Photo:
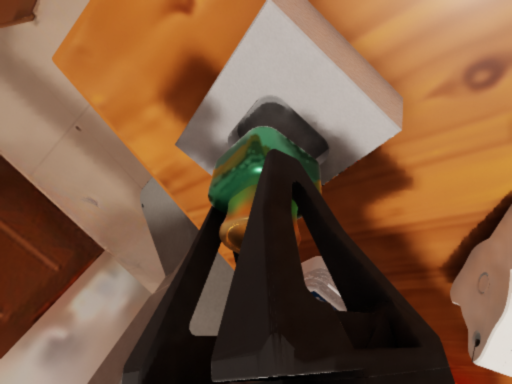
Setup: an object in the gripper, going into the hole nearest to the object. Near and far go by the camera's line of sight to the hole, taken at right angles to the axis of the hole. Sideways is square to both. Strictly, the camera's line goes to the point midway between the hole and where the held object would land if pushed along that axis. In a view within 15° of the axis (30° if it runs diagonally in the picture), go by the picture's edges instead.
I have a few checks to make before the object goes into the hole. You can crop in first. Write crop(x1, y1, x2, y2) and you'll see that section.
crop(150, 40, 340, 230)
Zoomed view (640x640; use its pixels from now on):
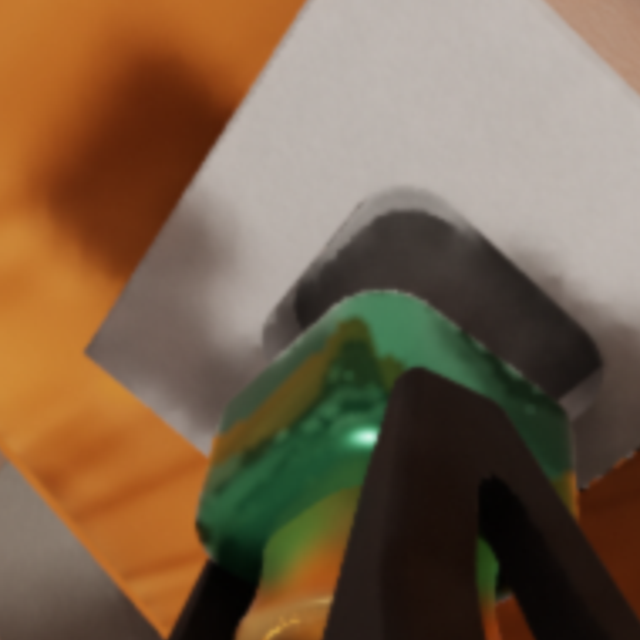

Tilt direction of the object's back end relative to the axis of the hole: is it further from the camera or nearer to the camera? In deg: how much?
further, 4 degrees

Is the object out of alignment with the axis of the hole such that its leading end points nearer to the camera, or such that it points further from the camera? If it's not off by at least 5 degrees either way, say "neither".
neither

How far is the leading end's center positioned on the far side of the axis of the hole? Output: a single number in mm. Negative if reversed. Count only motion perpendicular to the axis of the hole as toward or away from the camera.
5.2

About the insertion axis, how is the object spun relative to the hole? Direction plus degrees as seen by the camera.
CW 6°

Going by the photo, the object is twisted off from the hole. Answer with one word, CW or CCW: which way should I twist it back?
CCW

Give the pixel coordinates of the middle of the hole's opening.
(422, 360)

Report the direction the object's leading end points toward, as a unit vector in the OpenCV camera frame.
[0.10, -0.78, 0.62]

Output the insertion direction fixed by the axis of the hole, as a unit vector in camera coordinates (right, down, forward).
[0.36, -0.60, 0.71]

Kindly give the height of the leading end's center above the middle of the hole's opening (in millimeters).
8.4 mm

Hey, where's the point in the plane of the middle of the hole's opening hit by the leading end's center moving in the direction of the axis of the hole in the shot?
(412, 389)
